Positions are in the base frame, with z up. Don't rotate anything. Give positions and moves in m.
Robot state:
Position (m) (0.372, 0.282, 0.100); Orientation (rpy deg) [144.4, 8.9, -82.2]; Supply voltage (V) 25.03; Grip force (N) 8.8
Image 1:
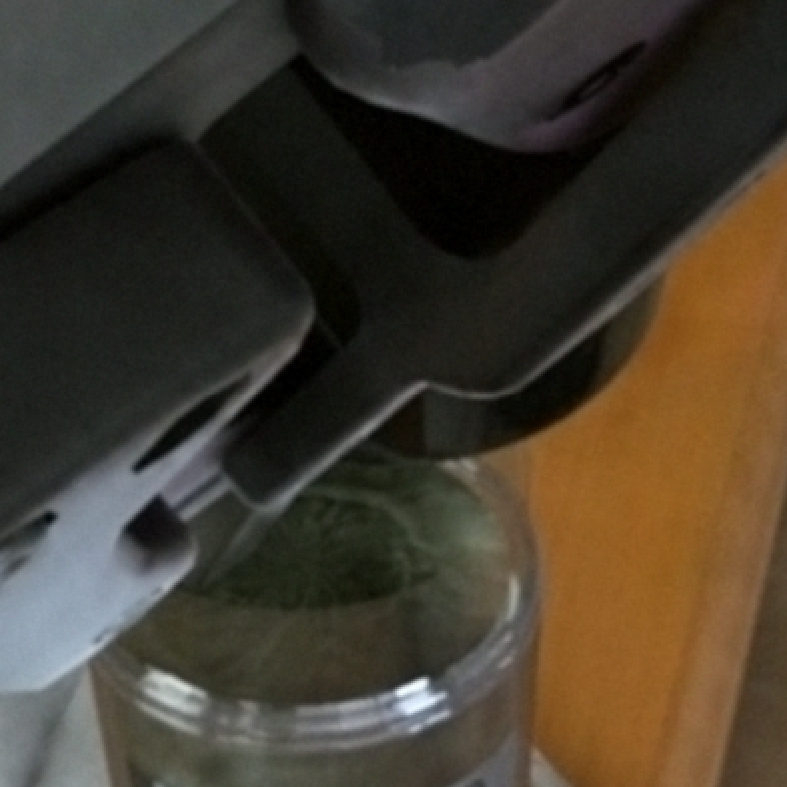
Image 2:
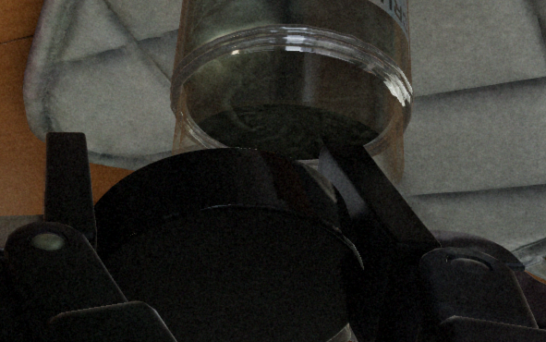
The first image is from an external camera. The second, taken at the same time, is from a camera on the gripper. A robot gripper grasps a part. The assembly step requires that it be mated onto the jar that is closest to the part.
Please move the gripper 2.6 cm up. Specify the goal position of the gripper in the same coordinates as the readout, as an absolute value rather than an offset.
(0.372, 0.282, 0.126)
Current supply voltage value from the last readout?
25.03 V
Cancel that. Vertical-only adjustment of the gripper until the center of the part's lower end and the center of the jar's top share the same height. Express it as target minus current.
(0.000, 0.000, -0.018)
